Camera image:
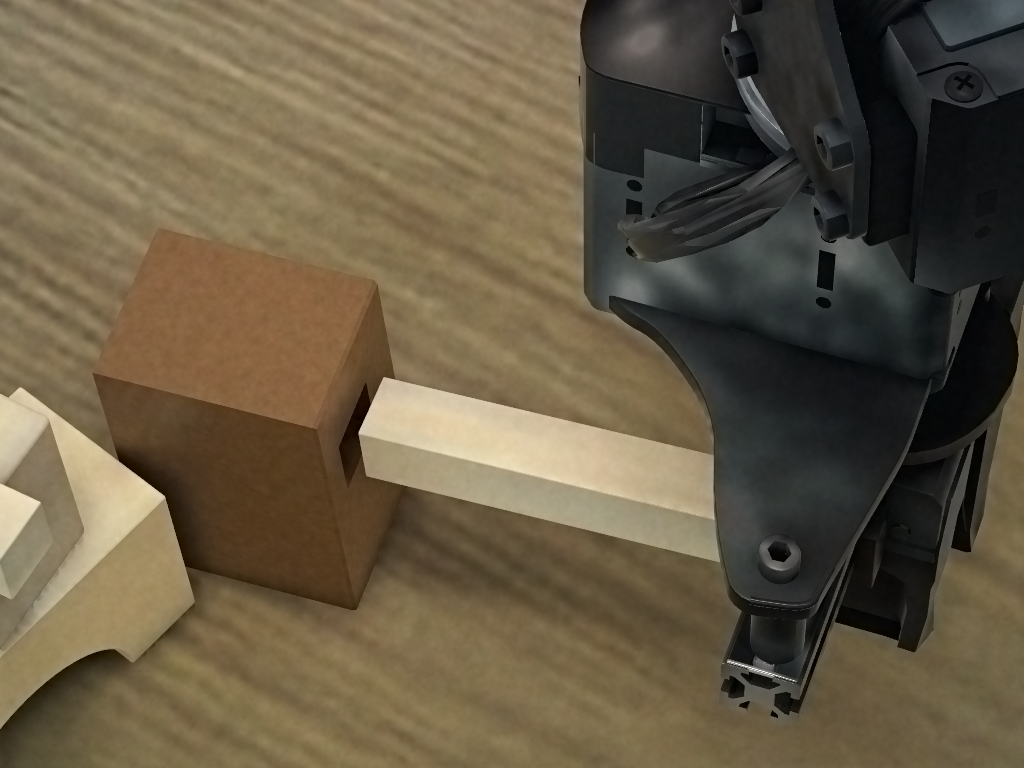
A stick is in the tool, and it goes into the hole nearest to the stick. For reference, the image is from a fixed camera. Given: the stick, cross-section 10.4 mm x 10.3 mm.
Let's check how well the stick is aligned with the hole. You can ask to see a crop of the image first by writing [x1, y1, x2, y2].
[270, 240, 670, 640]
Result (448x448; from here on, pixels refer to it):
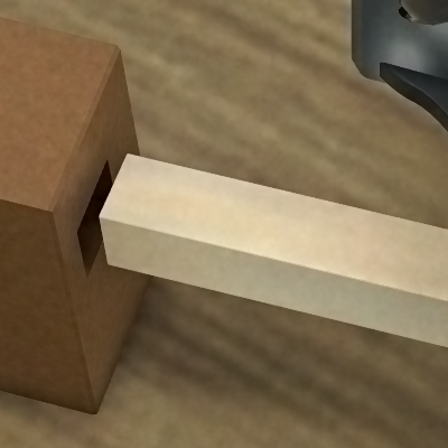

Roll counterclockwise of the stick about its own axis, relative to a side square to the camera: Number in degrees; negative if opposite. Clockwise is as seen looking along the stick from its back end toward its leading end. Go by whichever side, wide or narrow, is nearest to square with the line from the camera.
-33.5

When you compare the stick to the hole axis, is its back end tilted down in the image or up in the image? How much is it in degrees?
Up, 0.5°

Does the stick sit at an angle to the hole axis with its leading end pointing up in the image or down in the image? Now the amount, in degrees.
Down, 0.5°

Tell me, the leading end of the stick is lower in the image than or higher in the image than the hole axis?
Higher

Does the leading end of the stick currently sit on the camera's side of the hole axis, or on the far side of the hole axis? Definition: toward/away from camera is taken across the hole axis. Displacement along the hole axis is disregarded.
Camera's side

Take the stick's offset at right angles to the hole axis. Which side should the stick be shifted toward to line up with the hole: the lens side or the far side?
the far side

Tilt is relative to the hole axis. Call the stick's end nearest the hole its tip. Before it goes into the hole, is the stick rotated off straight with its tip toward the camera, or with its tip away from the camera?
It's rotated with its tip away from the camera.

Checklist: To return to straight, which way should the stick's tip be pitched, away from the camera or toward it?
The tip should be pitched 1.6° toward the camera.

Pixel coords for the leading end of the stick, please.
(117, 208)

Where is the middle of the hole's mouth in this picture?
(97, 218)

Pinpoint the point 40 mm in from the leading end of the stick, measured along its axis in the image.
(422, 282)

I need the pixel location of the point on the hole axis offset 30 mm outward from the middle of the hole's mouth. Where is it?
(324, 276)

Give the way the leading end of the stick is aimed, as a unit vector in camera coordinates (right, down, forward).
[-0.94, -0.22, 0.26]

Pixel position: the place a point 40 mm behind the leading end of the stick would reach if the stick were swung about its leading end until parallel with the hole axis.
(423, 285)

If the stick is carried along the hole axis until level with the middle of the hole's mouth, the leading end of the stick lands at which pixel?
(93, 203)
